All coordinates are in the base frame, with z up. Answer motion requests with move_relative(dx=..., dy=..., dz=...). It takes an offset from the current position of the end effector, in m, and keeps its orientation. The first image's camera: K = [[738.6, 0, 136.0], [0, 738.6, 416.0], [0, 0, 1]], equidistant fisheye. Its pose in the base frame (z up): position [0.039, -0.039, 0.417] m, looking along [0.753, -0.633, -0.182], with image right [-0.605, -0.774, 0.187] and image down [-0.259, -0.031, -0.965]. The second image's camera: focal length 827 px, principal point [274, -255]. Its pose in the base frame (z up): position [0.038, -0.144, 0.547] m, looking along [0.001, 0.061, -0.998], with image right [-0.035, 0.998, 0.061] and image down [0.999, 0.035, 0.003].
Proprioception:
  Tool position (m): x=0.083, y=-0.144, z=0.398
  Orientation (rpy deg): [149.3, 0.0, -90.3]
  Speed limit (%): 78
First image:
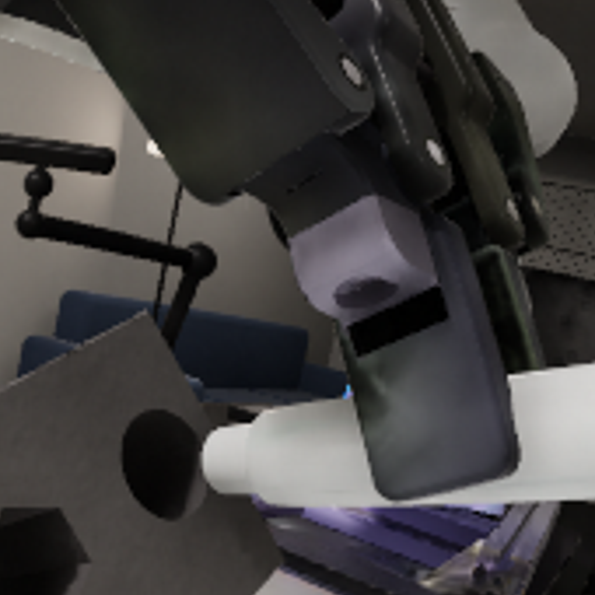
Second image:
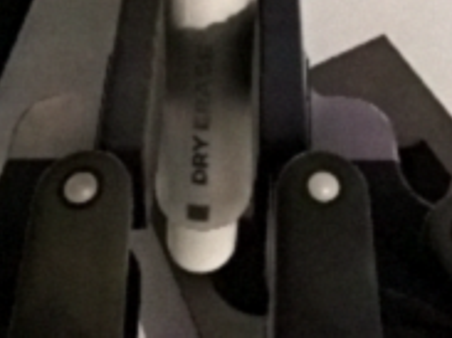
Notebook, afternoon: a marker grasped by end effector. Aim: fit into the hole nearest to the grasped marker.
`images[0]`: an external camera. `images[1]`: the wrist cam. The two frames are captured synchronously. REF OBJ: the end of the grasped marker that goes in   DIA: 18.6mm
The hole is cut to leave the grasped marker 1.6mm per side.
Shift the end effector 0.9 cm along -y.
move_relative(dx=0.000, dy=-0.009, dz=0.000)
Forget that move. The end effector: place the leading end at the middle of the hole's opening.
move_relative(dx=0.003, dy=0.012, dz=-0.002)
